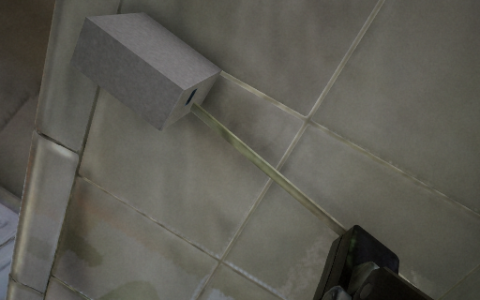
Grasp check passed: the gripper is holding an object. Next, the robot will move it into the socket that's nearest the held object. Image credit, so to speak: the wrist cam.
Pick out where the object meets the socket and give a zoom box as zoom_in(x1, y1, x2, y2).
zoom_in(160, 70, 260, 170)
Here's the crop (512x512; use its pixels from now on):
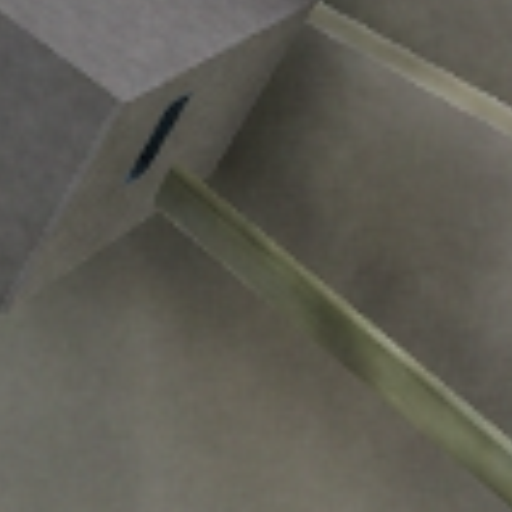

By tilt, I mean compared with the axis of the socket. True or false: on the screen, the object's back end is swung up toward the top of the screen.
False

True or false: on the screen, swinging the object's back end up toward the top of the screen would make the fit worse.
False

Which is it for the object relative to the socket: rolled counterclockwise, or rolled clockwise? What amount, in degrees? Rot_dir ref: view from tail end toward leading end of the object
Can't tell exactly from this view: somewhere between 0° and 37° counterclockwise. I'd look again from closer, or from another side.

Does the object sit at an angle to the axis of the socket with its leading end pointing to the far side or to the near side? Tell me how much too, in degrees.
Far side, 5°

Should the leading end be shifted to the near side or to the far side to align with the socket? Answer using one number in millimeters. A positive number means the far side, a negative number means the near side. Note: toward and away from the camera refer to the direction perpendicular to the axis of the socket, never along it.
2.6

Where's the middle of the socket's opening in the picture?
(157, 139)

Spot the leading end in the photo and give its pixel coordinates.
(165, 183)

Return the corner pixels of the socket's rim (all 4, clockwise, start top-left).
(168, 106), (192, 92), (146, 170), (122, 185)

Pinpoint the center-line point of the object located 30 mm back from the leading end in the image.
(433, 409)

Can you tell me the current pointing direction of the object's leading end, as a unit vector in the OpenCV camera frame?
[-0.76, -0.64, 0.10]

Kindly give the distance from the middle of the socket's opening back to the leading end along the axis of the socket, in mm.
3.3 mm

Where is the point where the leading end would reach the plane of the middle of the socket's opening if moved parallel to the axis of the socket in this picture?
(133, 160)

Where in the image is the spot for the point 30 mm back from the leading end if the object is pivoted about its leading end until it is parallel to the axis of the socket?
(447, 394)
